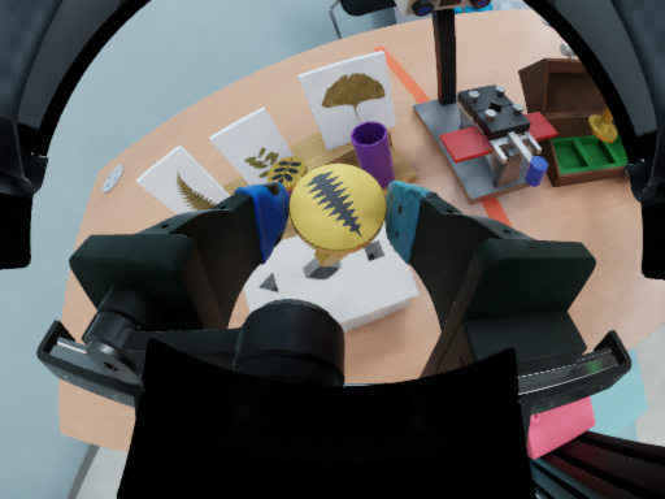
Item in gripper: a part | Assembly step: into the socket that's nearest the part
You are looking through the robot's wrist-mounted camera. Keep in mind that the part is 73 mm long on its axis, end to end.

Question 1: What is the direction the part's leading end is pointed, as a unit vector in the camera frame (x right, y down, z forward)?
[0.01, 0.30, 0.95]

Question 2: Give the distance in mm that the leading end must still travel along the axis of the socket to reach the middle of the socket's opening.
Can't tell exactly from nearly end-on: about 18 to 41 mm. A side view would help.

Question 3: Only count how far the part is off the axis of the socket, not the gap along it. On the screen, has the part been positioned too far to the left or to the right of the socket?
It has been positioned too far to the right.

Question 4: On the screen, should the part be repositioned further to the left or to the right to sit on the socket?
It should be repositioned further to the left.

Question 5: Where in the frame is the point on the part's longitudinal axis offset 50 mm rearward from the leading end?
(337, 225)

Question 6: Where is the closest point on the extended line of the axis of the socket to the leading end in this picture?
(320, 254)

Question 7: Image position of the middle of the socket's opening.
(322, 267)

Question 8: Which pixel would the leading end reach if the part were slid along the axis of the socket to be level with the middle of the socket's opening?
(336, 267)

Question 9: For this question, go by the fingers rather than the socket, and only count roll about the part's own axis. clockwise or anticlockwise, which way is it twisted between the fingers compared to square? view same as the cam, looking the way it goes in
anticlockwise

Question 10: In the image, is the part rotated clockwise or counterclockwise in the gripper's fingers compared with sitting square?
counterclockwise

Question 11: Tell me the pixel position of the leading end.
(337, 255)
